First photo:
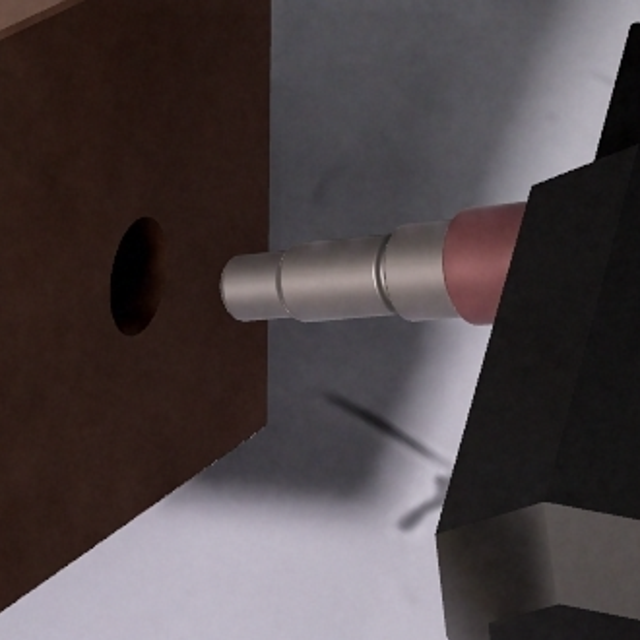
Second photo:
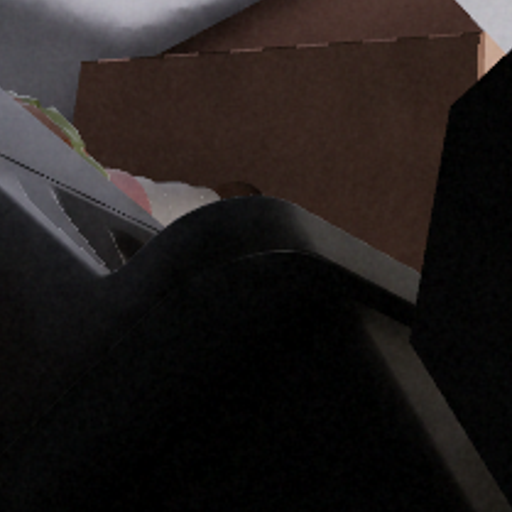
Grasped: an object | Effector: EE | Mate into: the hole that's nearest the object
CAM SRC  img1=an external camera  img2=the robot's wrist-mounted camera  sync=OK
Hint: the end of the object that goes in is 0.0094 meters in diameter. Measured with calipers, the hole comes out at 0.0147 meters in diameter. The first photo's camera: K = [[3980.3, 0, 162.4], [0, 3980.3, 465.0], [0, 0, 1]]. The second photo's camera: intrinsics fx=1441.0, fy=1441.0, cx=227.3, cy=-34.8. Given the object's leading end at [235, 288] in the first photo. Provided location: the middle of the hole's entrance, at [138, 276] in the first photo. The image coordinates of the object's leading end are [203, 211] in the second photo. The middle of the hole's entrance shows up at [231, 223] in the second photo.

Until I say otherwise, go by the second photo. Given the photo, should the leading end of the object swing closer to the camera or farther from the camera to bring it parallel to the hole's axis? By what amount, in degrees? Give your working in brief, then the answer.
Leading end at [203, 211]
10 mm back along its center line: [177, 212]
If it were straight, that would be at [173, 195]
The difference has a component of 10.1 px closer to the camera
At about 5.41 px/mm, that's 10.1 / 5.41 = 1.9 mm
Its tail end leans asin(1.9 / 10) = 11° that way, so its leading end points farther from the camera
Answer: 11 degrees closer
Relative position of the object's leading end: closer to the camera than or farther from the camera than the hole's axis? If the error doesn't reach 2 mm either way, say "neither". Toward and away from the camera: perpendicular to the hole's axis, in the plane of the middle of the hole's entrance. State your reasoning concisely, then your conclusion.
The second photo: leading end at [203, 211], hole at [231, 223]
The first photo: leading end at [235, 288], hole at [138, 276]
Let g be the gap along the axis, d the offset away from the second photo's camera, and s the offset downward in the second photo
s ≈ 0.3 mm
In the second photo it looks 4.9 mm out along the axis: 0.51 g + 0.86 d = 4.9
In the first photo it looks 11.6 mm out along the axis: 0.89 g + 0.45 d + 0.02 s = 11.6
Solving: g = 14.5 mm, d = -2.9 mm
Answer: closer
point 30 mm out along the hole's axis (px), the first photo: [363, 314]
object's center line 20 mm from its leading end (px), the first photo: [376, 275]
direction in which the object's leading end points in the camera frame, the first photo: [-0.81, 0.05, 0.59]
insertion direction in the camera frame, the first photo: [-0.88, -0.17, 0.44]
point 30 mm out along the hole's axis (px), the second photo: [143, 177]
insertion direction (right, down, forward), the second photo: [0.46, 0.38, 0.81]
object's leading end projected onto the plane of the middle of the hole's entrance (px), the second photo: [243, 231]
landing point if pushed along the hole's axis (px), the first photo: [129, 270]
